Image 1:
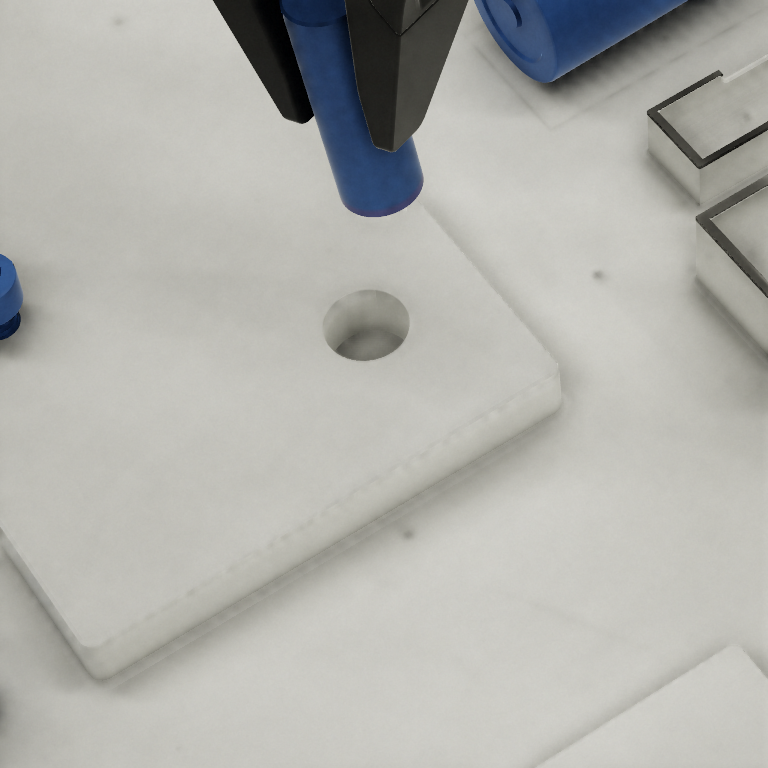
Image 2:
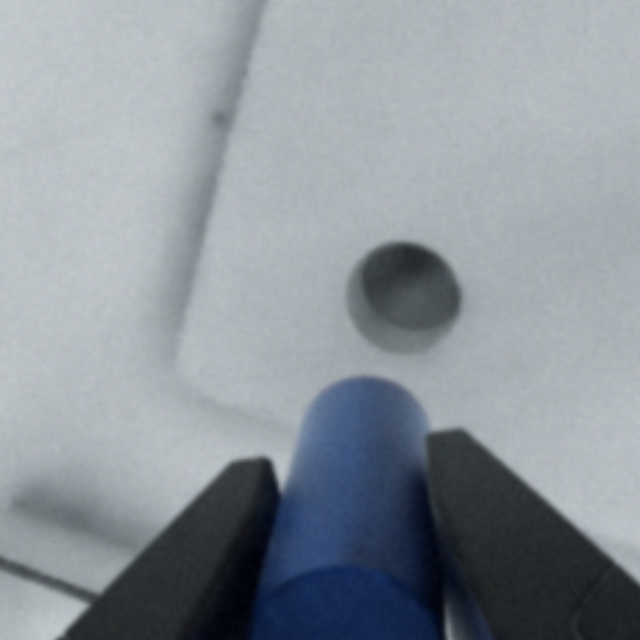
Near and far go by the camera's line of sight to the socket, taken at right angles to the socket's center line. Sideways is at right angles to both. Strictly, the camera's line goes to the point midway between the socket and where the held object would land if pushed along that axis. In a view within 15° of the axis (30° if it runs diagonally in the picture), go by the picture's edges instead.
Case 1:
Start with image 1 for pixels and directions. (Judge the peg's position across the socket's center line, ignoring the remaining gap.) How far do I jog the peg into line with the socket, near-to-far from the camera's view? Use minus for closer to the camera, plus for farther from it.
-6.5 mm
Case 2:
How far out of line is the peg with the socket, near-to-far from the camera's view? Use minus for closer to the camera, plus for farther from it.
+6.5 mm
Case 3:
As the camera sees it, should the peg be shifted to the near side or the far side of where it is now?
the near side
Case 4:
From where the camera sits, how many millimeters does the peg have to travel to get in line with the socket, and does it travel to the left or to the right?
7.0 mm, to the left
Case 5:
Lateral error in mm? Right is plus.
7.0 mm
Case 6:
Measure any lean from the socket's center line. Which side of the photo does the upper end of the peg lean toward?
The left.
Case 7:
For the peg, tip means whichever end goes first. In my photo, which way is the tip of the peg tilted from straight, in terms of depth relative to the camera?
Toward the camera
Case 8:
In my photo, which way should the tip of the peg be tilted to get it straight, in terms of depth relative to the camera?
Away from the camera
